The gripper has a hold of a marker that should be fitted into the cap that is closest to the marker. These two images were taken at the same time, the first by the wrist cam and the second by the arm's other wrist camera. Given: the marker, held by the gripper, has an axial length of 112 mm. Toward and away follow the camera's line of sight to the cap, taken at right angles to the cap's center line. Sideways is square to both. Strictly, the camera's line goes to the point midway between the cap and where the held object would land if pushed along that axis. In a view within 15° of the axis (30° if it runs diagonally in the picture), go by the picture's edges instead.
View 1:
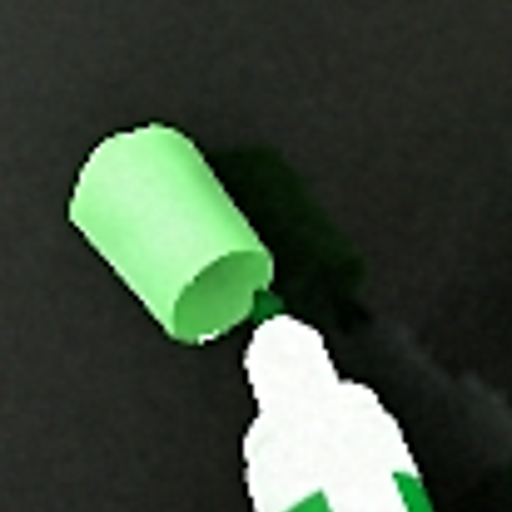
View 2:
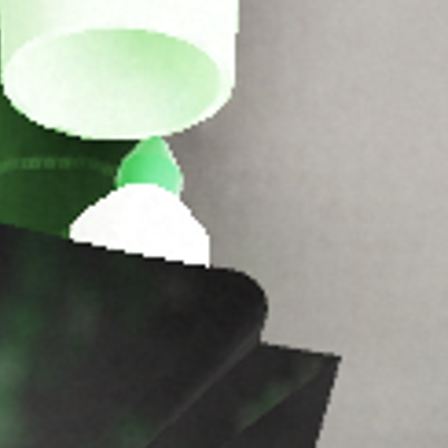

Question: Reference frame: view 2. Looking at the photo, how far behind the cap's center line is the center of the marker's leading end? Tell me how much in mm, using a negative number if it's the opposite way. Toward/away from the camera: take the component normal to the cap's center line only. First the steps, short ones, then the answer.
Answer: View 2: leading end at (154, 142), cap at (118, 84)
View 1: leading end at (260, 290), cap at (221, 295)
Let g be the gap along the axis, d the offset away from view 2's camera, and s the offset to the right in view 2
s ≈ 2.4 mm
In view 2 it looks 4.0 mm out along the axis: 0.86 g + 0.51 d - 0.01 s = 4.0
In view 1 it looks 4.0 mm across the axis (right is positive): 0.75 d + 0.66 s = 4.0
Solving: g = 2.8 mm, d = 3.2 mm
Answer: +3.2

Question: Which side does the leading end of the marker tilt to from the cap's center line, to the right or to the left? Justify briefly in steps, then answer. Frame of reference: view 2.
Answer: Leading end at (154, 142)
10 mm back along its center line: (138, 256)
If it were straight, that would be at (156, 275)
The difference has a component of 18.3 px to the left
At about 15.14 px/mm, that's 18.3 / 15.14 = 1.2 mm
Its tail end leans asin(1.2 / 10) = 7° that way, so its leading end points to the right
Answer: right

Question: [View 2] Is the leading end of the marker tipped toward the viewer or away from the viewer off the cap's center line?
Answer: away

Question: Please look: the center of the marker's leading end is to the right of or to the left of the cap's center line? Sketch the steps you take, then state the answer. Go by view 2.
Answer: Leading end at (154, 142), cap at (118, 84)
Gap along the axis ≈ 2.7 mm
Pushed straight in, it lands at (153, 108)
Its miss has a component of 35.0 px to the right
Scale that way ≈ 14.52 px/mm
Offset = 35.0 / 14.52 = 2.4 mm
Answer: right
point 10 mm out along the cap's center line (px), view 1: (265, 352)
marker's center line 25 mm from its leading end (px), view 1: (329, 472)
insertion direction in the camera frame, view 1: [-0.55, -0.53, 0.65]
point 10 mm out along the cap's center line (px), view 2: (119, 218)
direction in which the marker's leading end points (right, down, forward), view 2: [0.09, -0.81, 0.58]
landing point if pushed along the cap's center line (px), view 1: (248, 276)
